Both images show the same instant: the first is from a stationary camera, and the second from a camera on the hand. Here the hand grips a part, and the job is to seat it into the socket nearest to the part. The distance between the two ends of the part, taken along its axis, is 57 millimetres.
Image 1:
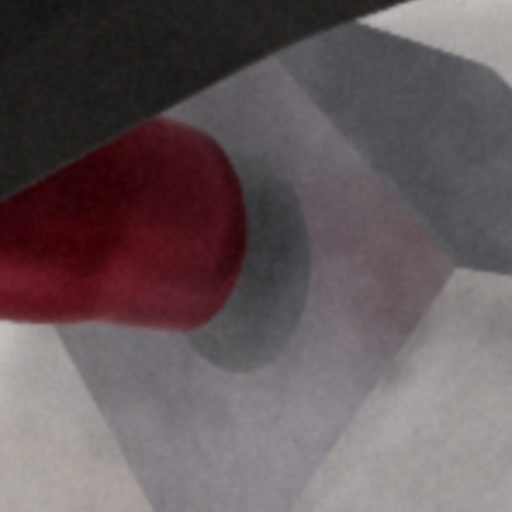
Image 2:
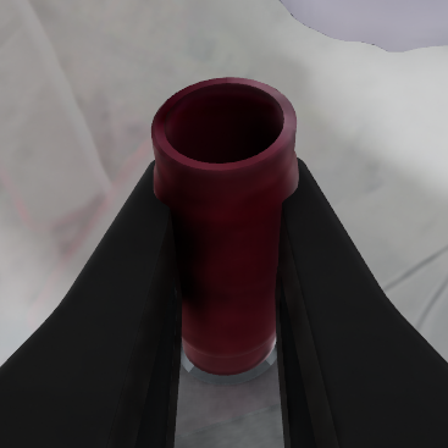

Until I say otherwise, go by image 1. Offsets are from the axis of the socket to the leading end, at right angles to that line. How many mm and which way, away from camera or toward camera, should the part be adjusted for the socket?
2 mm away from the camera.
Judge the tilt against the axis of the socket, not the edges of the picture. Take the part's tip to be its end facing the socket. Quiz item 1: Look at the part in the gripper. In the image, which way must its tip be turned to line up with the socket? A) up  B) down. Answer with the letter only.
A
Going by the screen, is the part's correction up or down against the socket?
The correction is down on the screen.
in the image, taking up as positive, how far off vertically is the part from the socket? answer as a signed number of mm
+1 mm
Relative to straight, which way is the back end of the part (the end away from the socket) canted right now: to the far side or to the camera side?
Camera side
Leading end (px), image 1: (177, 226)
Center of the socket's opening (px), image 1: (232, 255)
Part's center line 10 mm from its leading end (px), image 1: (50, 198)
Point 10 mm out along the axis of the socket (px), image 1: (110, 237)
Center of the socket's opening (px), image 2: (230, 343)
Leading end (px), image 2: (230, 337)
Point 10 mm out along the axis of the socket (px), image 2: (230, 314)
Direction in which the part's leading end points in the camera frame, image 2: [-0.04, 0.59, 0.81]
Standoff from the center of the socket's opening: 6 mm
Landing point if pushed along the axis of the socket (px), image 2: (230, 354)
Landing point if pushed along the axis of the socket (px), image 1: (249, 238)
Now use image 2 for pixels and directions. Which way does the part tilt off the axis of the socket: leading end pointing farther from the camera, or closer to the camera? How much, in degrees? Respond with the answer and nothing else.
4.4° farther
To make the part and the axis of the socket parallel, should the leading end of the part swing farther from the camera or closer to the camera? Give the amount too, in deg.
4.4° closer
